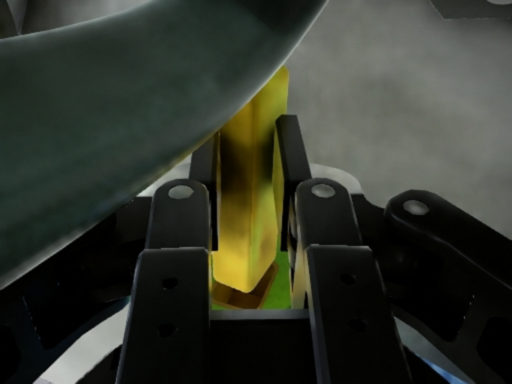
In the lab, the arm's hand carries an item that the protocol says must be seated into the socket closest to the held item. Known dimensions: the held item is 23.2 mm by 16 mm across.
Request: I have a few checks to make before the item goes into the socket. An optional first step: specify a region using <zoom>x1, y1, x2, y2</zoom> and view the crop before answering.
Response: <zoom>90, 10, 400, 320</zoom>
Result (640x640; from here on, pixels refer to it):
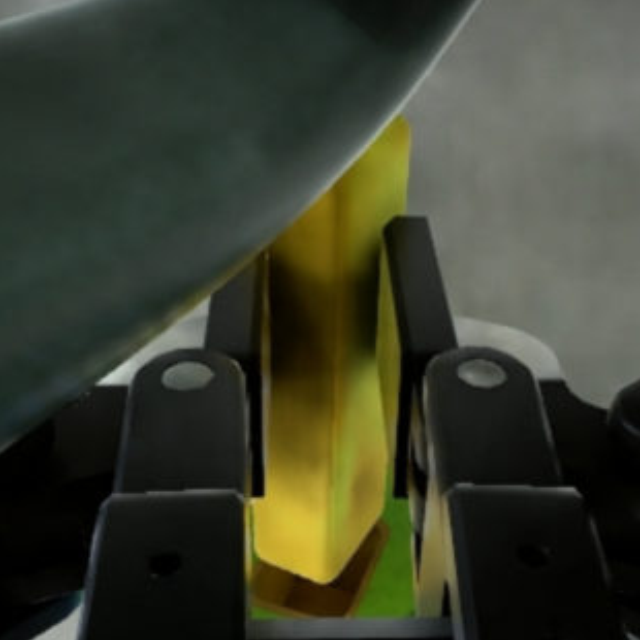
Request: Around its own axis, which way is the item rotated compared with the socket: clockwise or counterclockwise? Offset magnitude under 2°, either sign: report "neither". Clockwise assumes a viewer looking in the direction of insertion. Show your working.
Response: Across its leading end, its midline runs from [282, 523] to [358, 551]
Matched to the socket, that would run from [280, 526] to [360, 547]
So it's rolled about 8° clockwise
Final answer: clockwise
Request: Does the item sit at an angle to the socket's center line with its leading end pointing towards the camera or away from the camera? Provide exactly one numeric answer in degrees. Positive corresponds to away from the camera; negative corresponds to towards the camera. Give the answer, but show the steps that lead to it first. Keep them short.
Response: Leading end at [320, 537]
50 mm back along its center line: [326, 284]
If it were straight, that would be at [326, 289]
The difference has a component of 5.6 px away from the camera
At about 3.44 px/mm, that's 5.6 / 3.44 = 1.6 mm
Its back end leans asin(1.6 / 50) = 2° that way, so its leading end points towards the camera
Final answer: -2
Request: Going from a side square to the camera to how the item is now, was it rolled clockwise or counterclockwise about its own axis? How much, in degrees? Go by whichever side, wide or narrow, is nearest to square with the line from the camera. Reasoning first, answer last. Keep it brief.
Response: Across its leading end, its midline runs from [282, 523] to [358, 551]
Square to the camera, that would run from [277, 536] to [362, 537]
So it's rolled about 27° clockwise
Final answer: clockwise, 27°
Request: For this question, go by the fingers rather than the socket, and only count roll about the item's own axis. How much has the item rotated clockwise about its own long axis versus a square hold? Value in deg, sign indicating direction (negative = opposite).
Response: 29
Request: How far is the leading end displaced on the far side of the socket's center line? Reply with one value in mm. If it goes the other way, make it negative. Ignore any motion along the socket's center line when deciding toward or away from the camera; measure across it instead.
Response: -3.0
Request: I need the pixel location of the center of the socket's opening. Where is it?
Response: [318, 560]
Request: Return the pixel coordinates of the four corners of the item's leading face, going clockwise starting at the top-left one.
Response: [312, 487], [385, 513], [329, 593], [250, 562]
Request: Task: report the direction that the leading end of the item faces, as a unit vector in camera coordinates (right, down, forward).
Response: [-0.03, 0.83, 0.55]
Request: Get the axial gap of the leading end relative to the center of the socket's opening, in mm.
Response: 8.8 mm
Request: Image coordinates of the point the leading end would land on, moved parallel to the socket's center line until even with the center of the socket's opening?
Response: [319, 572]
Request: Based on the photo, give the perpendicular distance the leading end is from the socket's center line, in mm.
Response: 3.0 mm
